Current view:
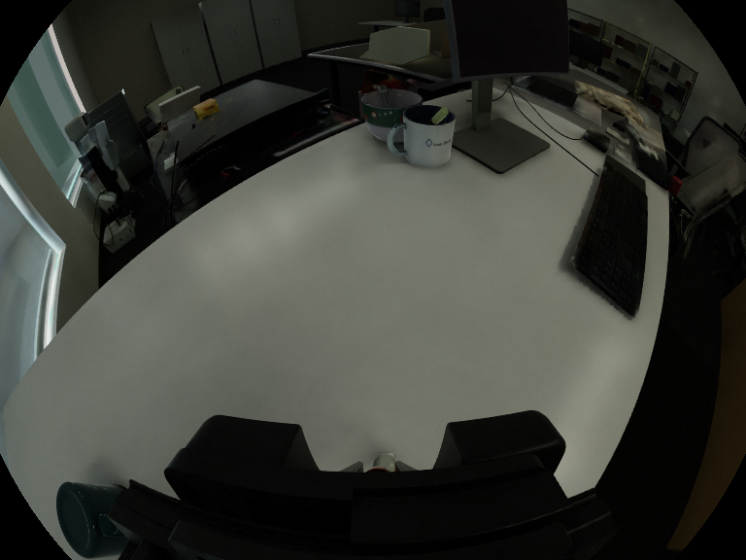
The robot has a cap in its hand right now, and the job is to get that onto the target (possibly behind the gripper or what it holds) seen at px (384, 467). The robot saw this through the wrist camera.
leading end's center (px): x=379, y=477
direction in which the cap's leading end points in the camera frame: [0.08, 0.46, 0.88]

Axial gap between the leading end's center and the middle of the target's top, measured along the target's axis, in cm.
Hard to tell from nearly end-on: probably 1.40 to 3.50 cm. A look from the side would settle it.
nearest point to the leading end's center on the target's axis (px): x=384, y=469
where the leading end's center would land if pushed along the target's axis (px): x=380, y=474

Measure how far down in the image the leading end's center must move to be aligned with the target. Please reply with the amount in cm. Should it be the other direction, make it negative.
-0.49

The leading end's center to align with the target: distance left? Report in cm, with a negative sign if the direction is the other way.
-0.29

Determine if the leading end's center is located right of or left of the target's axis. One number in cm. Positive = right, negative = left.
-0.29
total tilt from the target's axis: 7°
